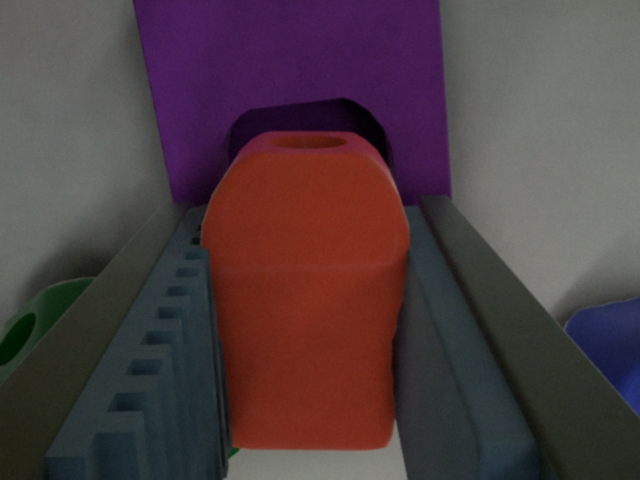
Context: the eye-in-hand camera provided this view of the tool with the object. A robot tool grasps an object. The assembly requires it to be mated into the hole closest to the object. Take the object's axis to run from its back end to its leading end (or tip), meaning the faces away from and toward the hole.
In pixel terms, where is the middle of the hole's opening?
[316, 250]
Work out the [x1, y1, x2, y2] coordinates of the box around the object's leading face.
[225, 131, 393, 408]
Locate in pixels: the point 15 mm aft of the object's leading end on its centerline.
[305, 331]
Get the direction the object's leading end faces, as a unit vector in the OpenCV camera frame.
[0.01, -0.30, 0.95]
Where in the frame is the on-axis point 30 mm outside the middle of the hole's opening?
[314, 373]
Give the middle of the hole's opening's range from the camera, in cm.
8.9 cm
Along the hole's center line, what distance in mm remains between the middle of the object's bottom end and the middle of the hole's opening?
5.2 mm
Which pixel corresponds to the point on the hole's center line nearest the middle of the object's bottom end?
[315, 265]
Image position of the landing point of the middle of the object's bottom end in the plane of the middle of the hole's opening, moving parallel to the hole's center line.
[309, 261]
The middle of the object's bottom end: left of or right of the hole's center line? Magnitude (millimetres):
left, 0.7 mm
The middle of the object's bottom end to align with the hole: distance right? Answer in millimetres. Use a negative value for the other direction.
0.7
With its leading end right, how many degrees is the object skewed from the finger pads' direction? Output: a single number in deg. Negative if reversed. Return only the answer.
1
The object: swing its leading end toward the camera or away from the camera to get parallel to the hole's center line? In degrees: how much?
toward, 2°
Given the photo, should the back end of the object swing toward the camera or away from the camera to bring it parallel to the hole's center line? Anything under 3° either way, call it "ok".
ok
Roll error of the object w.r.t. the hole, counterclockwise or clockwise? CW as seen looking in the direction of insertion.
clockwise
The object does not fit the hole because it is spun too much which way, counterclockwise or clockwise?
clockwise
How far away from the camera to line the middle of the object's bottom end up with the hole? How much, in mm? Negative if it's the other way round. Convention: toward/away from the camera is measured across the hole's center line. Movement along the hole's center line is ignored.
-1.6
